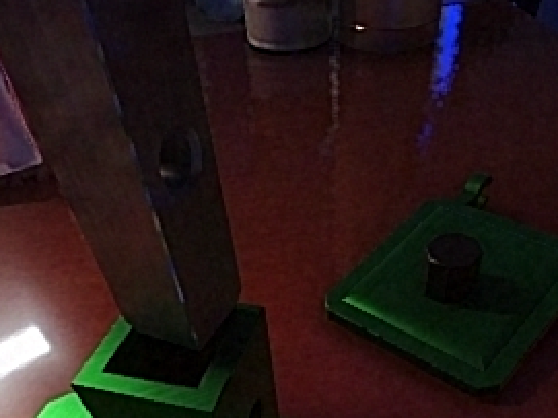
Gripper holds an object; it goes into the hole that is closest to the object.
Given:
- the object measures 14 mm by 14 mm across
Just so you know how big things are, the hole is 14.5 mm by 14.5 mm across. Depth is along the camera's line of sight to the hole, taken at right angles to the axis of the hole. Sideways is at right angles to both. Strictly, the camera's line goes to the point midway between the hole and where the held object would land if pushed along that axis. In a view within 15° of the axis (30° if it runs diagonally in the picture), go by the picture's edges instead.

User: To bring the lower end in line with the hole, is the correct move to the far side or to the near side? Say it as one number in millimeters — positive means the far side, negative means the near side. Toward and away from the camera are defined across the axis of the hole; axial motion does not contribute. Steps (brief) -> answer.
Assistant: Lower end at (188, 317), hole at (172, 342)
Gap along the axis ≈ 1.3 mm
Pushed straight in, it lands at (190, 323)
Its miss has a component of 13.4 px to the far side
Scale that way ≈ 4.08 px/mm
Offset = 13.4 / 4.08 = 3.3 mm
Answer: -3.3
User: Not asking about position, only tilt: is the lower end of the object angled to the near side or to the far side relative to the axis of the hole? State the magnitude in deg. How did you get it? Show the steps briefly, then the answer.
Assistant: If it were straight, the object would be seen about 50° from end-on
It's seen about 50° from end-on
Its rear end leans 50 - 50 = 0°
Answer: 0°
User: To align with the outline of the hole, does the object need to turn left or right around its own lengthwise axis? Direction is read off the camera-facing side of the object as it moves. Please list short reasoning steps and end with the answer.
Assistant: Across its lower end, its midline runs from (166, 344) to (209, 293)
Matched to the hole, that would run from (172, 345) to (203, 292)
So it's rolled about 9° left
Answer: right
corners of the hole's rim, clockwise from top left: (150, 304), (233, 317), (197, 387), (106, 369)
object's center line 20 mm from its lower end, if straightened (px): (154, 205)
